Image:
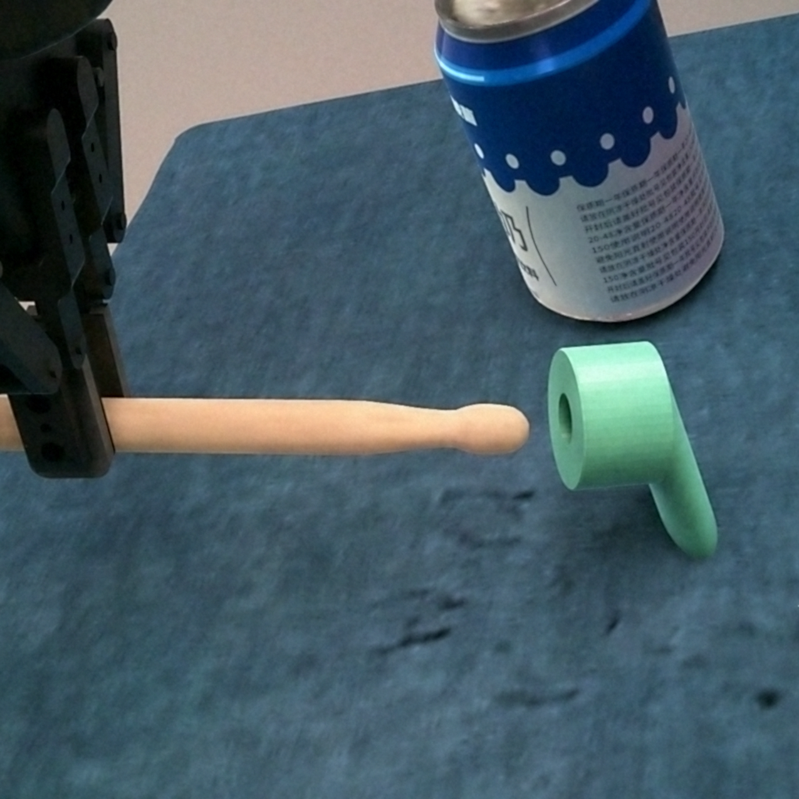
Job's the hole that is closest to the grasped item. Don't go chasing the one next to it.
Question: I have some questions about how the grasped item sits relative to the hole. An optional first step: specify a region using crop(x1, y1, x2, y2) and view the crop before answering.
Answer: crop(310, 260, 650, 600)
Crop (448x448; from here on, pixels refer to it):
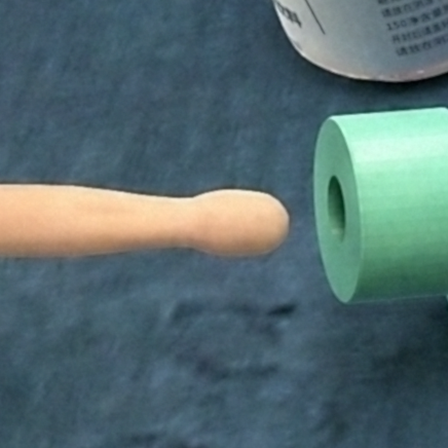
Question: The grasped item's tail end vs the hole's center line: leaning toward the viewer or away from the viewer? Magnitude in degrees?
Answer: away, 15°
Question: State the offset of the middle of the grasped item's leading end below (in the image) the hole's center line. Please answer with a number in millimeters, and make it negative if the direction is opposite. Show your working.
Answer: Leading end at x=288, y=224, hole at x=336, y=210
Gap along the axis ≈ 9.5 mm
Pushed straight in, it lands at x=334, y=220
Its miss has a component of 9.3 px toward the bottom of the picture
Scale that way ≈ 5.04 px/mm
Offset = 9.3 / 5.04 = 1.8 mm
So: 1.8
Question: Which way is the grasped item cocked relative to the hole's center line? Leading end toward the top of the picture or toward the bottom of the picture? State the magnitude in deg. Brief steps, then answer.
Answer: Leading end at x=288, y=224
30 mm back along its center line: x=137, y=221
If it were straight, that would be at x=139, y=236
The difference has a component of 14.9 px toward the top of the picture
At about 5.05 px/mm, that's 14.9 / 5.05 = 3.0 mm
Its tail end leans asin(3.0 / 30) = 6° that way, so its leading end points toward the bottom of the picture
So: down, 6°
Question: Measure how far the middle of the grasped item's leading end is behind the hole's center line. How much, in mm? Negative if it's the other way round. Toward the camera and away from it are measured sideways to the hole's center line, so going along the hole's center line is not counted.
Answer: 2.0
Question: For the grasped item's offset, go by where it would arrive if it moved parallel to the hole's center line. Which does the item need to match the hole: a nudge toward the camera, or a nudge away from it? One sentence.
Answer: It needs a nudge toward the camera.
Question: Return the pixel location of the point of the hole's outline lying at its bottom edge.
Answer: x=339, y=246
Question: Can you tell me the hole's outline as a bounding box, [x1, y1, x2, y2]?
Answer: [327, 175, 345, 245]
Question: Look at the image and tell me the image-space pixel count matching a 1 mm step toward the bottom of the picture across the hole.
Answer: 5.1
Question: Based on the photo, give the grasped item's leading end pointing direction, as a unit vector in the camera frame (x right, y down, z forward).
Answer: [0.99, 0.01, -0.12]
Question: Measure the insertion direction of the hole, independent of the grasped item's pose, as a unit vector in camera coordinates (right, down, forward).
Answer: [0.99, -0.08, 0.14]
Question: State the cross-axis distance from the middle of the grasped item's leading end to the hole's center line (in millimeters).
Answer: 2.7 mm
